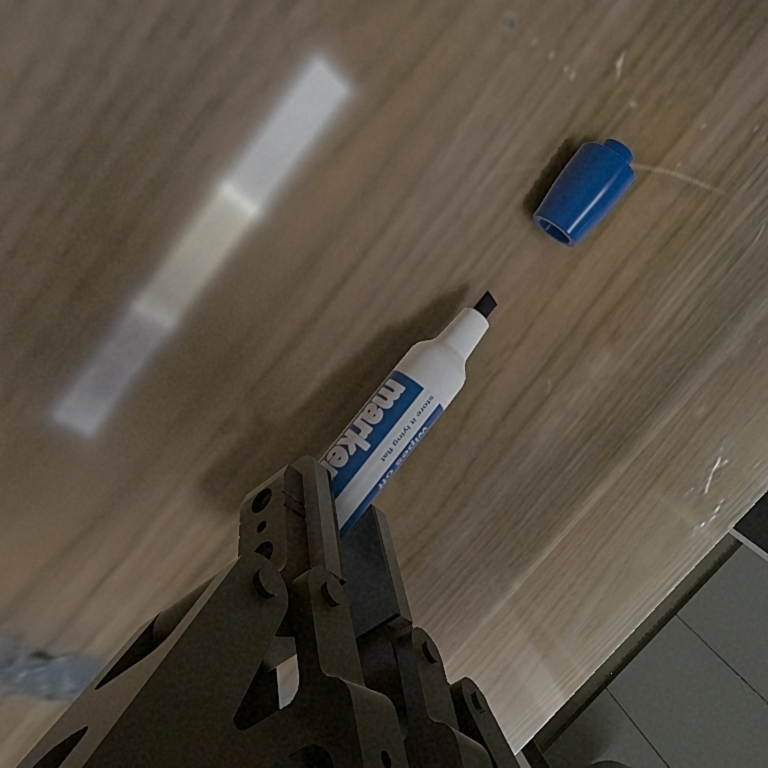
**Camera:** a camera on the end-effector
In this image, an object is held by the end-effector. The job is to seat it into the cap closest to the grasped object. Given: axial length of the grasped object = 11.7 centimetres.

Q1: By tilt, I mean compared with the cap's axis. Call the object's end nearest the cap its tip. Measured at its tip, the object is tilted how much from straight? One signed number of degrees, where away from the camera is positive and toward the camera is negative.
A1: +17°
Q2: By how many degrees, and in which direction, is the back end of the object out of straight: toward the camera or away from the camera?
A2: 17°, toward the camera
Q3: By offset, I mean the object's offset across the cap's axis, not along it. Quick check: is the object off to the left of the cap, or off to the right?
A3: It's off to the left.
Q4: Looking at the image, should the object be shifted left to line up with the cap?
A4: No
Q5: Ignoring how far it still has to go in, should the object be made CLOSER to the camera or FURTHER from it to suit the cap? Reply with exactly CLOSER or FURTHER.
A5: FURTHER
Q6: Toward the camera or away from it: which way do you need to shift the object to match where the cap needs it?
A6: Away
